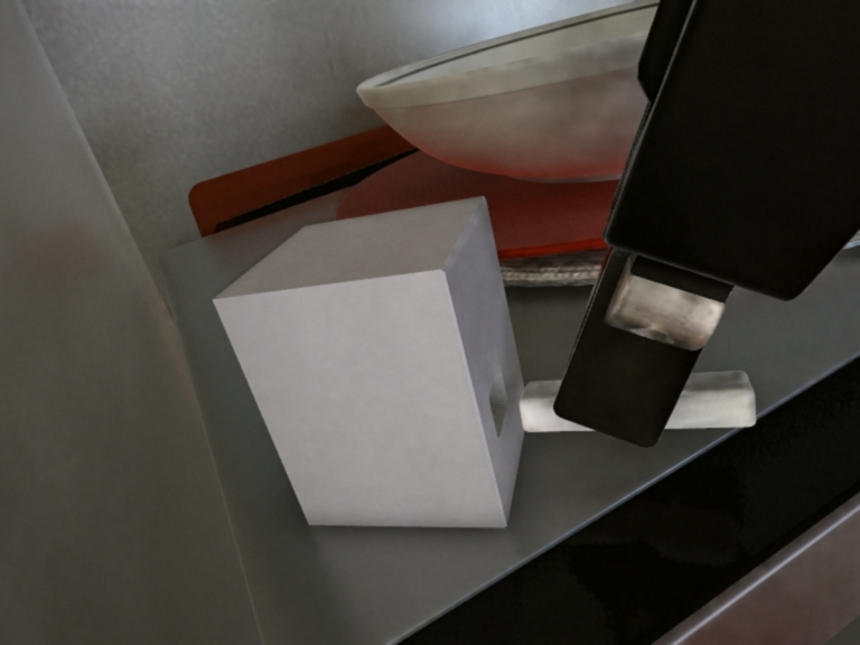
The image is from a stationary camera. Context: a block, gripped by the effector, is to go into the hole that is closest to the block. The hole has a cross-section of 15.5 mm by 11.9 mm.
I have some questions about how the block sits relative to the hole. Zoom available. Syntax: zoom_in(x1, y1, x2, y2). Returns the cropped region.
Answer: zoom_in(420, 240, 740, 560)
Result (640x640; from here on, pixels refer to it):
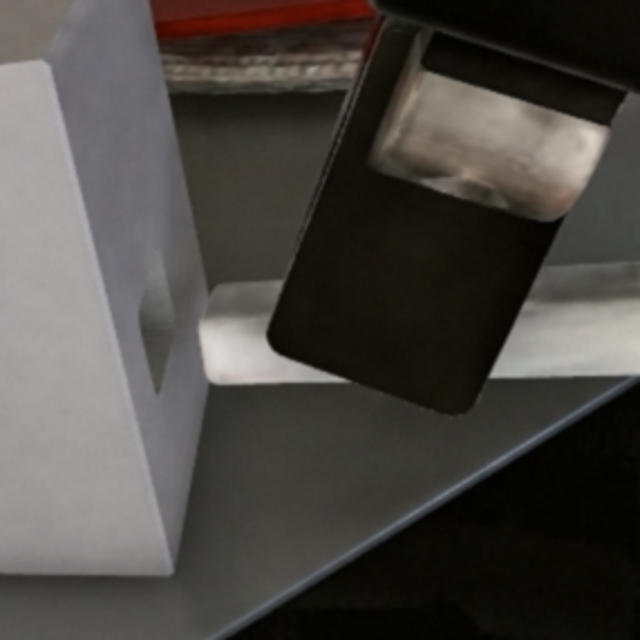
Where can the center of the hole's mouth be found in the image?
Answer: [157, 319]
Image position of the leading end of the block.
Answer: [208, 333]
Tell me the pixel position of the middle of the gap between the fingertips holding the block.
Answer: [373, 332]
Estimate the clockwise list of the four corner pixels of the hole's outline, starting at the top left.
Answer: [158, 241], [176, 323], [157, 403], [136, 315]
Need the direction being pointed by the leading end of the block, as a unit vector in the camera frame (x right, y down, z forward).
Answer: [-0.93, 0.09, 0.35]
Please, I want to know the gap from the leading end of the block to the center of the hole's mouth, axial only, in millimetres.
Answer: 5.1 mm
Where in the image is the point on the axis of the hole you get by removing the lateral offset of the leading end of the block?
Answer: [201, 317]
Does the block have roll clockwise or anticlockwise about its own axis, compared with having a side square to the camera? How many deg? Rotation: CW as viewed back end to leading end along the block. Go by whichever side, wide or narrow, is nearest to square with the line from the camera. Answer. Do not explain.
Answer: anticlockwise, 25 degrees
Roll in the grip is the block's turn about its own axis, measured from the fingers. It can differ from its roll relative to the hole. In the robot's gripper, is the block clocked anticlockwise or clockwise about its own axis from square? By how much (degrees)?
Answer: clockwise, 2 degrees
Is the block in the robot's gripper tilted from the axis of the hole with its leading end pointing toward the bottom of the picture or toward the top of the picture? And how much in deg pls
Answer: up, 1 degree
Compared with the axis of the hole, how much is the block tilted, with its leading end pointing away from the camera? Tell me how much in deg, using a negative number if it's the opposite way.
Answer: 2
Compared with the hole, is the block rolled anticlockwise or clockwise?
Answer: clockwise
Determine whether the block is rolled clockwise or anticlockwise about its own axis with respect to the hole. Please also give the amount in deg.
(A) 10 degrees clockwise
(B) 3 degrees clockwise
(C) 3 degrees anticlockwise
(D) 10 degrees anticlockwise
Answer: A
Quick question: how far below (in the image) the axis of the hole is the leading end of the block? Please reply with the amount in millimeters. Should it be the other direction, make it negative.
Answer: 1.9
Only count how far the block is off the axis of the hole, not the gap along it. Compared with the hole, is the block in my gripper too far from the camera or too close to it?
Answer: It's too far from the camera.
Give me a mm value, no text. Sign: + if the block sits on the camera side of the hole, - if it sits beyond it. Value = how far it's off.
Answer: -3.5
